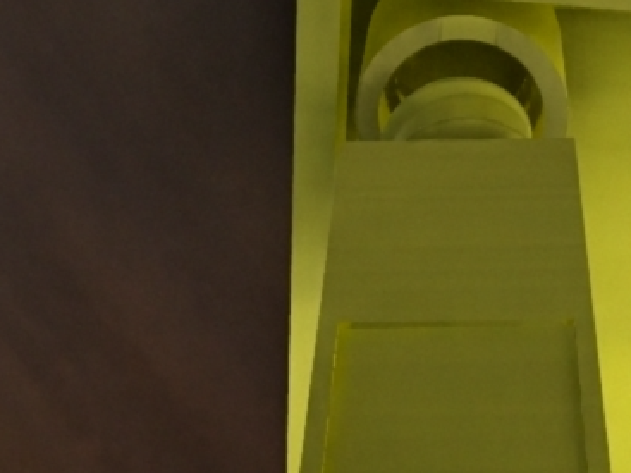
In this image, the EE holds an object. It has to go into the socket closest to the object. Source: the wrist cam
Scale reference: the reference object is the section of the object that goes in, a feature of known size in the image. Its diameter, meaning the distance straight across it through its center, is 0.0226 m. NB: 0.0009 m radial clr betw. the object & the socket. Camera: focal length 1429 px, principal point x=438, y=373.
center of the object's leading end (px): x=461, y=134
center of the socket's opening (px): x=461, y=117
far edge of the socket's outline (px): x=458, y=191
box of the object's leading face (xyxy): [391, 73, 531, 193]
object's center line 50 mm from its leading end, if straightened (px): x=455, y=324
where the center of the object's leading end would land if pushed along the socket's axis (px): x=461, y=120
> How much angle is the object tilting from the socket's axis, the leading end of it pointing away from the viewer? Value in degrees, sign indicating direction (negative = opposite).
-5
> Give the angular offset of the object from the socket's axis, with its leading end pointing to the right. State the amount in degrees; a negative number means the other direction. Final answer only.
-1
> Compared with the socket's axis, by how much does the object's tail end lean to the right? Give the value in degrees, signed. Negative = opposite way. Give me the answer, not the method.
1
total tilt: 5 degrees
